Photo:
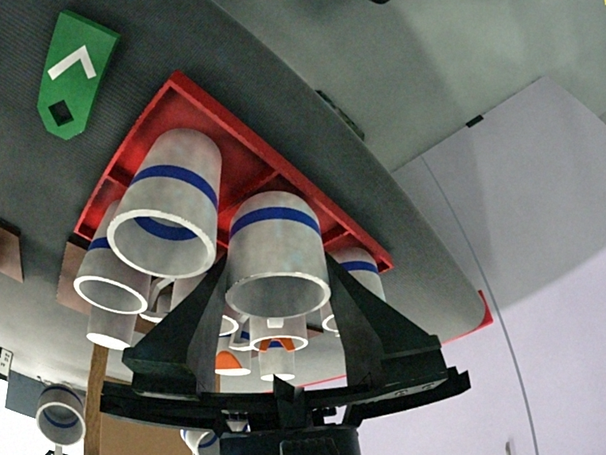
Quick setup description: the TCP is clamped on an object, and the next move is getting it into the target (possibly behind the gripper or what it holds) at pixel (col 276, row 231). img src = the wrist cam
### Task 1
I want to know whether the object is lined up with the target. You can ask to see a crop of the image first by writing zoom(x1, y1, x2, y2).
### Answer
zoom(90, 10, 390, 310)
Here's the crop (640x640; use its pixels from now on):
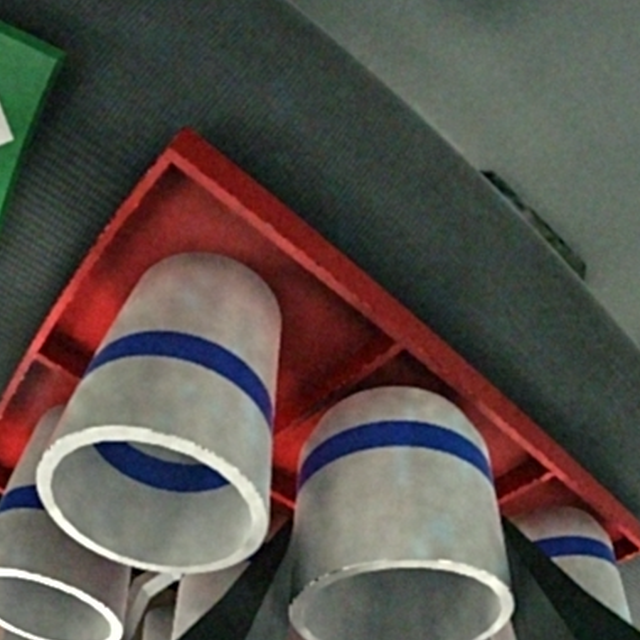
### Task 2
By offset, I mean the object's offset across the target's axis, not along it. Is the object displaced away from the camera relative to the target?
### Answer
No
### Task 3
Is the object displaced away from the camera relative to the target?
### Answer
No
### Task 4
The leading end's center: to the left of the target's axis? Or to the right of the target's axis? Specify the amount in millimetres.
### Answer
left, 1.2 mm
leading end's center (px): [392, 444]
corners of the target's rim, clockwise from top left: [239, 472], [404, 347], [552, 471], [393, 556]
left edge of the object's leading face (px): [312, 448]
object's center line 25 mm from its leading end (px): [396, 511]
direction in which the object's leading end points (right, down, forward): [-0.10, -0.76, 0.64]
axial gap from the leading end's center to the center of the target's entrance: 4.9 mm
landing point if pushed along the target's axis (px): [392, 433]
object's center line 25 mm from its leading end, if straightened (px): [395, 512]
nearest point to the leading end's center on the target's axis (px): [398, 483]
